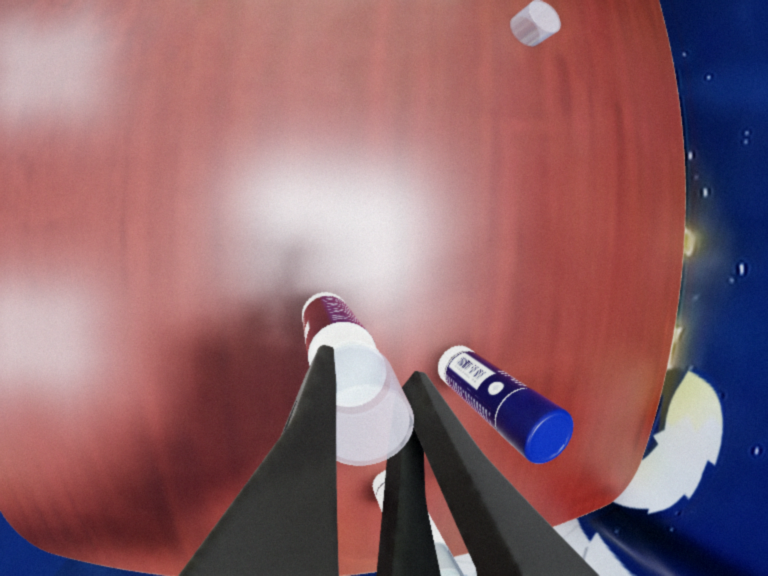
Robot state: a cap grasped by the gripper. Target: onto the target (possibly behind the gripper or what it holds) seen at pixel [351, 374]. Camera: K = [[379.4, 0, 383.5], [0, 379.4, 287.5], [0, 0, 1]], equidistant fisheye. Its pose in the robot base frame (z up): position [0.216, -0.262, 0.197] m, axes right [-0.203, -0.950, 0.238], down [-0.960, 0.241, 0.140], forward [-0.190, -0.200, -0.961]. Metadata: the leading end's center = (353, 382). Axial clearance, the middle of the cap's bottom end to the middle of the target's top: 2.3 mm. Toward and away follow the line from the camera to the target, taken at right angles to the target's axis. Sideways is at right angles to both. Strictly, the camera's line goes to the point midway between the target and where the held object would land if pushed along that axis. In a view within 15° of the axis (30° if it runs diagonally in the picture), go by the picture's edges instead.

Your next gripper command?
Swing the cap's back end 5 degrees to the right and 5 degrees toward the viewer, pivoting on its leading end. Shift the cap 1.6 mm toward the viewer. Then slide it straight on.
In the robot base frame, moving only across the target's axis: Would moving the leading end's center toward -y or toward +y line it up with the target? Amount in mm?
-y, 0.1 mm
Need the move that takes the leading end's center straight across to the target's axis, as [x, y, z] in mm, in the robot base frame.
[1.6, -0.1, 0.0]
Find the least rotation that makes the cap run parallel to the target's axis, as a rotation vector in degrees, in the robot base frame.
[4, 5, 0]
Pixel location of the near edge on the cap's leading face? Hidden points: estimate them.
(338, 347)
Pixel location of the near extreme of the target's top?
(337, 343)
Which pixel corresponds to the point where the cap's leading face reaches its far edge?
(367, 413)
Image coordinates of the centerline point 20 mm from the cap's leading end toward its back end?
(362, 418)
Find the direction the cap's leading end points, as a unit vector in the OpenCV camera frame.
[-0.19, -0.25, 0.95]
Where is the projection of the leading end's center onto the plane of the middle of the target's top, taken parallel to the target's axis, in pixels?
(352, 379)
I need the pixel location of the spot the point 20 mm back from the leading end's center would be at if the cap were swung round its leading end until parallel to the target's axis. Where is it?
(366, 411)
